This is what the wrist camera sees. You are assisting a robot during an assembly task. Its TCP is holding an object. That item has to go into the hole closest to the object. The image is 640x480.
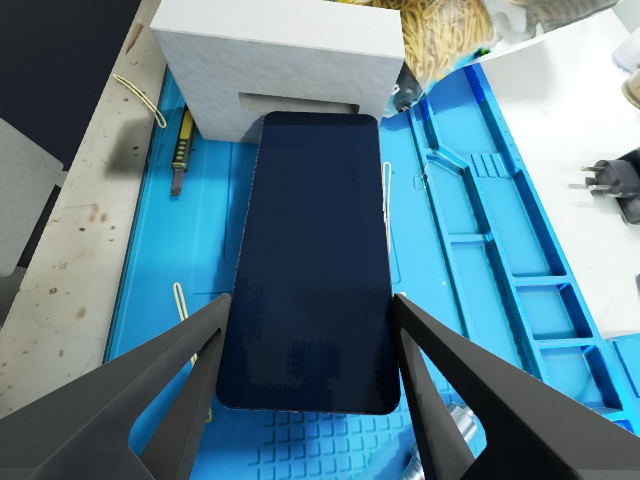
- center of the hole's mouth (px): (299, 107)
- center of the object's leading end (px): (321, 117)
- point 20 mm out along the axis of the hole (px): (297, 130)
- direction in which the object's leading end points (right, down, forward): [0.04, -0.91, 0.41]
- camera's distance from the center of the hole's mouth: 18.7 cm
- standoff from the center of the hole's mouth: 4.7 mm
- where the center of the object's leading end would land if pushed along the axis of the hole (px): (321, 111)
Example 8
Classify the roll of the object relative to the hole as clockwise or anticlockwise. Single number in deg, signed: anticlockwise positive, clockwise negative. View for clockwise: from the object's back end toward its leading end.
4.3
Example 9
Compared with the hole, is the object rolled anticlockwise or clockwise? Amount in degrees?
4.3° anticlockwise
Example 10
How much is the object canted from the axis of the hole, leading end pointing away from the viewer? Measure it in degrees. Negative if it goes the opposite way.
2.6
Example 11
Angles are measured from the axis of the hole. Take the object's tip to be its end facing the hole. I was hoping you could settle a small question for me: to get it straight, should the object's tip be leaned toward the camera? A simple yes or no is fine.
Yes
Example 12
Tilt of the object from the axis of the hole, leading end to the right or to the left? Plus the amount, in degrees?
0.1° right
